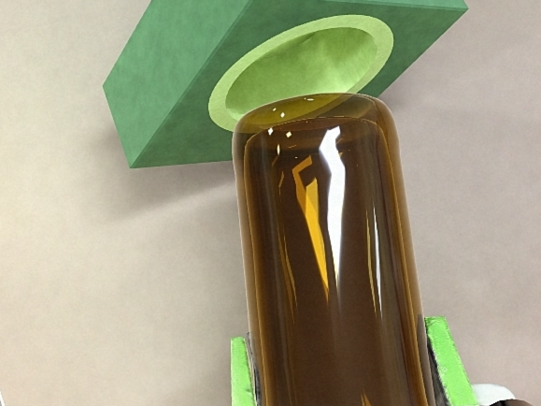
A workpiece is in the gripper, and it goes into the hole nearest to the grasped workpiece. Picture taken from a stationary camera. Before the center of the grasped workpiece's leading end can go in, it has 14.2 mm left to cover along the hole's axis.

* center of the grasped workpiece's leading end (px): [310, 113]
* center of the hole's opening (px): [301, 79]
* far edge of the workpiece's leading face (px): [321, 131]
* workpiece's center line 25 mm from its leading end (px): [319, 188]
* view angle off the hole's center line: 63°
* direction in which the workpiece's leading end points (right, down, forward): [-0.10, -0.96, 0.24]
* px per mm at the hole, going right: 3.0
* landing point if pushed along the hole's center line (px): [294, 78]
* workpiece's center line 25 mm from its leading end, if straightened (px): [341, 180]
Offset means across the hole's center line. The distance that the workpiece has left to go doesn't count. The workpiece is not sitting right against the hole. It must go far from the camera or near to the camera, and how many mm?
Far from the camera, by 3.1 mm.
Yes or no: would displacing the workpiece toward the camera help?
No
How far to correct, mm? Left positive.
-2.1 mm
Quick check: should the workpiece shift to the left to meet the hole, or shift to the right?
It should shift to the right.
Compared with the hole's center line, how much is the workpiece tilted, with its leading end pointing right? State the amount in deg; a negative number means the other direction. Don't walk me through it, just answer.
17
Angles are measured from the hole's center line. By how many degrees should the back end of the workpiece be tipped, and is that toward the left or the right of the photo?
17°, toward the right.
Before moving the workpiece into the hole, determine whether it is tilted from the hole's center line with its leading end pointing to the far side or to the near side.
near side
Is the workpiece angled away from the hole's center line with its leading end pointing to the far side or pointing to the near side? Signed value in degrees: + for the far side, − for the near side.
-7
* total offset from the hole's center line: 3.7 mm
